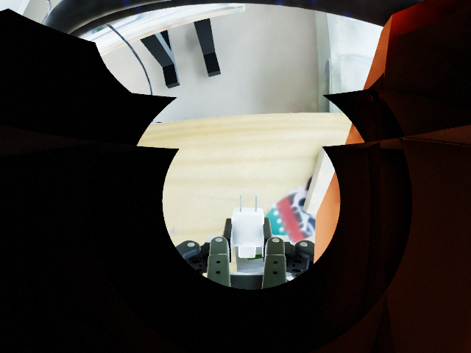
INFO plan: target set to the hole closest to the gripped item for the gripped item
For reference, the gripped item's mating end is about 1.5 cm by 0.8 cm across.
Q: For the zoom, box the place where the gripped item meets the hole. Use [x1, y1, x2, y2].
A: [200, 190, 300, 290]
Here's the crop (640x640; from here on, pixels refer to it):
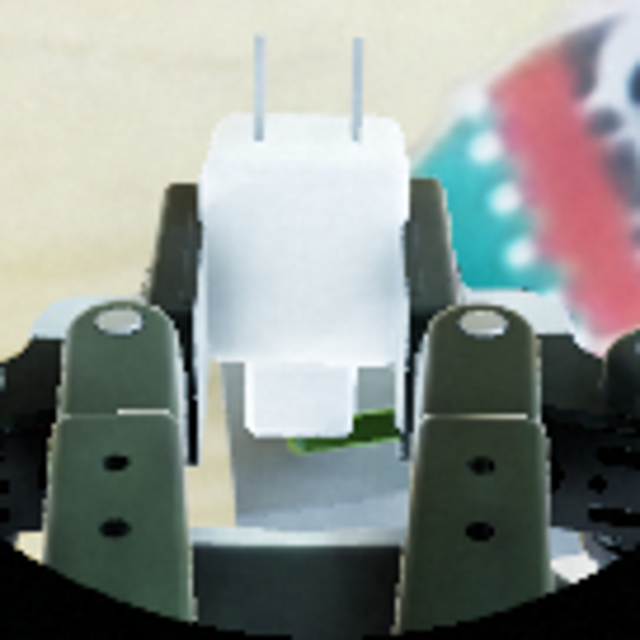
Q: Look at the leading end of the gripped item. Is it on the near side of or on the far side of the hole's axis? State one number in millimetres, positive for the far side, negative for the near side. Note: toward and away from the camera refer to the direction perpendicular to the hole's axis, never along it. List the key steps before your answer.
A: Leading end at [298, 427], hole at [349, 430]
Gap along the axis ≈ 4.7 mm
Pushed straight in, it lands at [302, 455]
Its miss has a component of 19.3 px to the near side
Scale that way ≈ 3.22 px/mm
Offset = 19.3 / 3.22 = 6.0 mm
So: -6.0
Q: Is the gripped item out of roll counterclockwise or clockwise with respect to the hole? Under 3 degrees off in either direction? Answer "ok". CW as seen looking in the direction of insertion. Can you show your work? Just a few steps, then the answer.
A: Across its leading end, its midline runs from [245, 425] to [351, 428]
Matched to the hole, that would run from [245, 428] to [351, 425]
So it's rolled about 7° clockwise
So: clockwise
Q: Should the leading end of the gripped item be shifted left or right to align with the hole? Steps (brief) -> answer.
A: Leading end at [298, 427], hole at [349, 430]
Gap along the axis ≈ 4.7 mm
Pushed straight in, it lands at [302, 455]
Its miss has a component of 49.3 px left
Scale that way ≈ 6.99 px/mm
Offset = 49.3 / 6.99 = 7.1 mm
So: right
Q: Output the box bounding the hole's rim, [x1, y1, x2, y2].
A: [291, 409, 408, 453]
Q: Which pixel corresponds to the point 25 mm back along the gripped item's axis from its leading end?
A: [303, 263]
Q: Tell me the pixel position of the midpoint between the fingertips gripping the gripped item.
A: [302, 240]
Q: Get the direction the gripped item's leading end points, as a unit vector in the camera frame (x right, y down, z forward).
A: [-0.01, 0.99, 0.12]
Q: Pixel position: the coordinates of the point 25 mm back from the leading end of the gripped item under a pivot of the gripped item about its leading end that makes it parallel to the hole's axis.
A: [278, 264]
